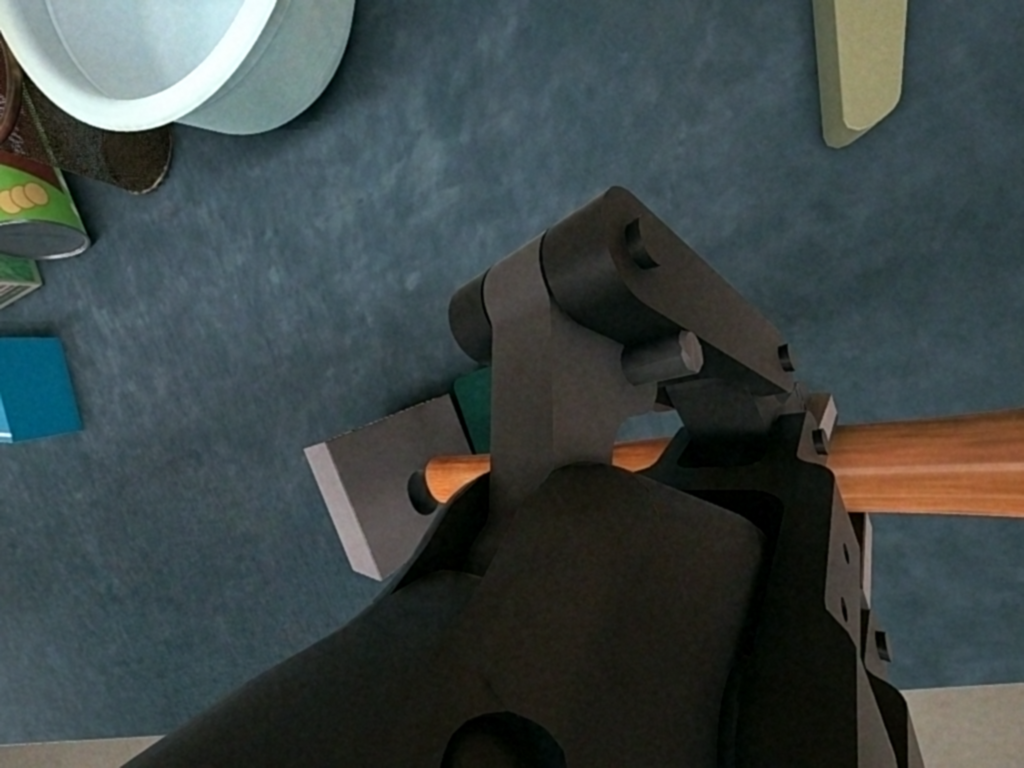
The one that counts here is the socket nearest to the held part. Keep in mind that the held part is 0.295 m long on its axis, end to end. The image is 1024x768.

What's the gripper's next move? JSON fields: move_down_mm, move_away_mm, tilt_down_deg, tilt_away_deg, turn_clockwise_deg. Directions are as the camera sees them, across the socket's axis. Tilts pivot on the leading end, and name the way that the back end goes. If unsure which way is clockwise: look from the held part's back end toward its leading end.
{"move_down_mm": 7.8, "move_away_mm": -0.6, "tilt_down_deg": 0, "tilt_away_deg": -1, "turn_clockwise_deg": 0}

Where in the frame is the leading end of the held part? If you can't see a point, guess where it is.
(440, 479)

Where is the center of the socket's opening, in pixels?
(423, 492)

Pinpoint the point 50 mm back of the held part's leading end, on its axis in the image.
(490, 477)

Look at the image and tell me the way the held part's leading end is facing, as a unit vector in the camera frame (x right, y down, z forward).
[-0.67, 0.20, 0.71]

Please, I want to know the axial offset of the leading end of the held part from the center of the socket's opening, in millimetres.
19.1 mm

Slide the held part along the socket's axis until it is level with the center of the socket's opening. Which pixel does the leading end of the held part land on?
(424, 480)

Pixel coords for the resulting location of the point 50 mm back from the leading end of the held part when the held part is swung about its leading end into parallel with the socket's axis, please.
(489, 476)
